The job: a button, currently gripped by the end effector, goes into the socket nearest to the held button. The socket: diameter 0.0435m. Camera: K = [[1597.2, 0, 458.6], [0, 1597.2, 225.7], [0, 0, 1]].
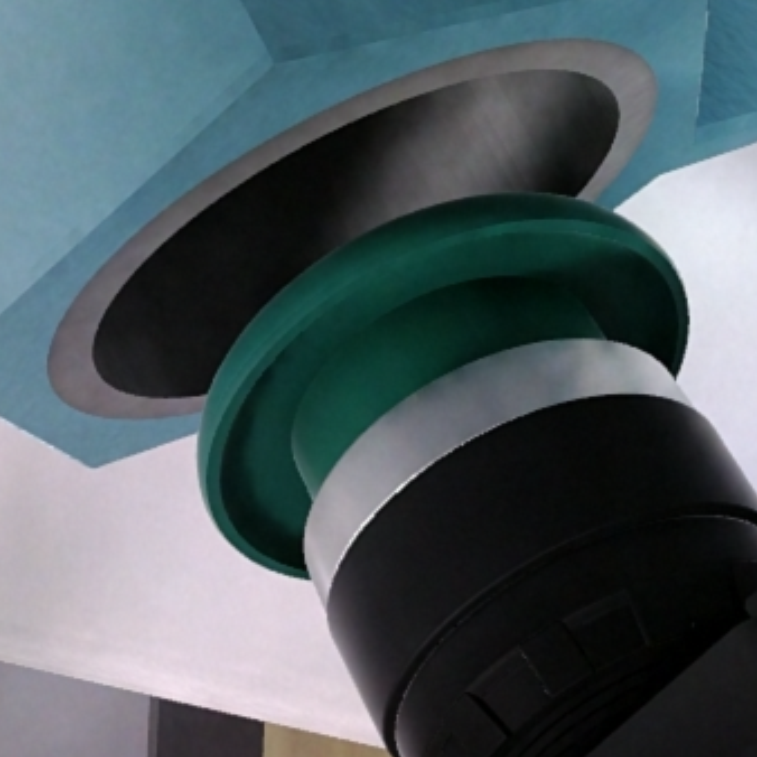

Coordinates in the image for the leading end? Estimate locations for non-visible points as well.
[426, 358]
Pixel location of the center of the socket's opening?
[366, 247]
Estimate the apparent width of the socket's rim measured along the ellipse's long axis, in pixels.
585 px
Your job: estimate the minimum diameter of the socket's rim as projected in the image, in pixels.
204 px
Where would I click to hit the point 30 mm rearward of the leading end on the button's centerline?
[605, 697]
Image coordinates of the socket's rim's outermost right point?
[619, 113]
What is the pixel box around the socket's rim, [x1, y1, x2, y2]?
[93, 69, 619, 397]
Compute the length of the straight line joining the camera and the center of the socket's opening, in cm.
12.1 cm
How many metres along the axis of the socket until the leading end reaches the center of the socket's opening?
0.0091 m
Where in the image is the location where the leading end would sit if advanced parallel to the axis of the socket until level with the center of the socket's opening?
[372, 257]
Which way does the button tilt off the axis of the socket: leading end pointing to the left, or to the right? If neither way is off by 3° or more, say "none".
none
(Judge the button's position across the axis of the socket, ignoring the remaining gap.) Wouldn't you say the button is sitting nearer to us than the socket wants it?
No
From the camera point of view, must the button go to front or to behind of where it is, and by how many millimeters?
To front, 2.5 mm
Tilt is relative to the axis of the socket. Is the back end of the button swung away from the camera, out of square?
No
